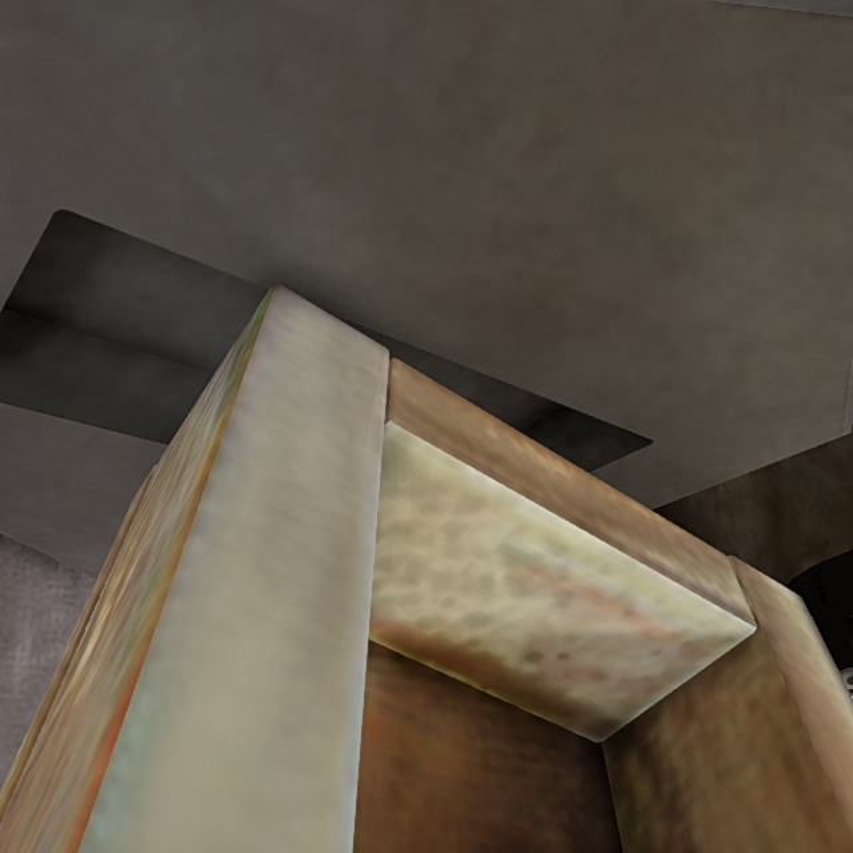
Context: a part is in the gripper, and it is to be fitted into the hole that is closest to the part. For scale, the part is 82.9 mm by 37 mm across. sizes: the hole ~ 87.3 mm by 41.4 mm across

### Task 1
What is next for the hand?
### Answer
Swing the part's tail end 27° away from the camera, pivoting on its leading end. Turn it 2° clockwise, as seen from its tail end. Shift the part 19.1 mm left and 2.7 mm toward the camera. Then guide it straight in.
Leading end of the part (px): (483, 549)
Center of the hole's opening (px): (338, 419)
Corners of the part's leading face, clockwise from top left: (275, 276), (803, 594), (619, 727), (132, 499)
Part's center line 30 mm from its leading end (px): (500, 755)
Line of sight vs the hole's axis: 62°
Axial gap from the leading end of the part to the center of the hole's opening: 18.6 mm
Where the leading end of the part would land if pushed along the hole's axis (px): (474, 424)
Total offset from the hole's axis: 19.3 mm
